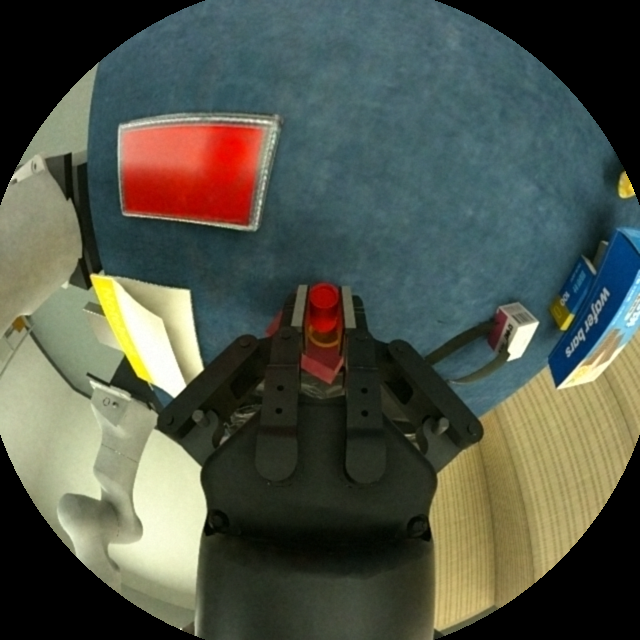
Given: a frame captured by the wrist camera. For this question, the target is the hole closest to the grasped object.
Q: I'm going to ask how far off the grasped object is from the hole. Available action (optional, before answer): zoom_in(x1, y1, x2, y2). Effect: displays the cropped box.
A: zoom_in(260, 270, 360, 370)
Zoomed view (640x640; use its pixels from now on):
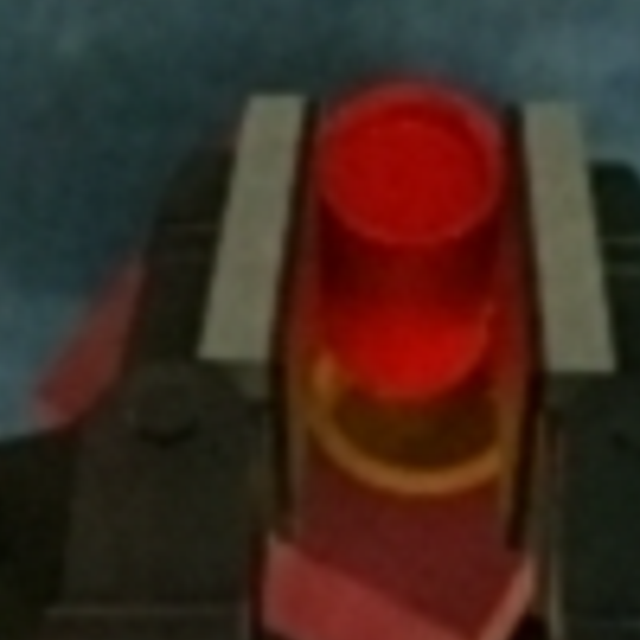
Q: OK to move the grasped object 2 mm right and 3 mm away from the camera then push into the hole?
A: No. That move goes the wrong way. Move the grasped object 2 mm right and 3 mm towards the camera. Then push it straight in.
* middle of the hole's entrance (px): [422, 377]
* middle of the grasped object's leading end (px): [403, 325]
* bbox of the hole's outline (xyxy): [321, 288, 524, 472]
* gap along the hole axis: 7 mm
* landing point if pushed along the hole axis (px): [402, 353]
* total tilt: 1°
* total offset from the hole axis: 4 mm
